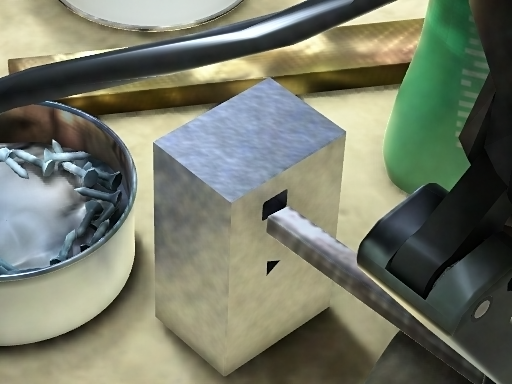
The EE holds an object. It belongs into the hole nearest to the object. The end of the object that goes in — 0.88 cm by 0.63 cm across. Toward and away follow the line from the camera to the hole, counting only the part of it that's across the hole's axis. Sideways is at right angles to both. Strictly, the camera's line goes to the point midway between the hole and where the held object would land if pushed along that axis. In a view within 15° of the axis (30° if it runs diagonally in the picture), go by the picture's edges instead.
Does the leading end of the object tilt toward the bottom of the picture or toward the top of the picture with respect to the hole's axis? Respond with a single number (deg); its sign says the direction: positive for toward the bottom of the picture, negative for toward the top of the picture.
2

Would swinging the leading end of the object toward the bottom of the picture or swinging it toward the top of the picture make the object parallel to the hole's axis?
Up

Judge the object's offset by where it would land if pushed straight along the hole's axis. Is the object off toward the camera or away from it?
toward

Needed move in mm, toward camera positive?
-3 mm

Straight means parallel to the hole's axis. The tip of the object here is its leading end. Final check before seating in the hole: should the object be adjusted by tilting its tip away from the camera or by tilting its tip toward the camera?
It should be adjusted by tilting its tip 3° toward the camera.

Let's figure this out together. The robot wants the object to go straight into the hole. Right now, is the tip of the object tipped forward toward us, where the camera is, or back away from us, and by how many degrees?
Back away from us, 3 degrees.

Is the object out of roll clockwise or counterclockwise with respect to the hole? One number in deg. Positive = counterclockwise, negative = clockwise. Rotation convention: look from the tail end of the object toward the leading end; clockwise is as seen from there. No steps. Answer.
-7

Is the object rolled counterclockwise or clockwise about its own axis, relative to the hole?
Clockwise
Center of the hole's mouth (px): (274, 204)
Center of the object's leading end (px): (276, 218)
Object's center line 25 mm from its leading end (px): (338, 262)
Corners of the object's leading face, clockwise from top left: (266, 215), (289, 204), (286, 221), (264, 232)
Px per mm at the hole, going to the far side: 1.8
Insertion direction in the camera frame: [-0.68, -0.52, 0.52]
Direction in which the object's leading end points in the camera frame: [-0.67, -0.48, 0.56]
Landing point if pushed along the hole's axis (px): (264, 209)
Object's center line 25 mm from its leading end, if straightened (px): (338, 266)
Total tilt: 3 degrees
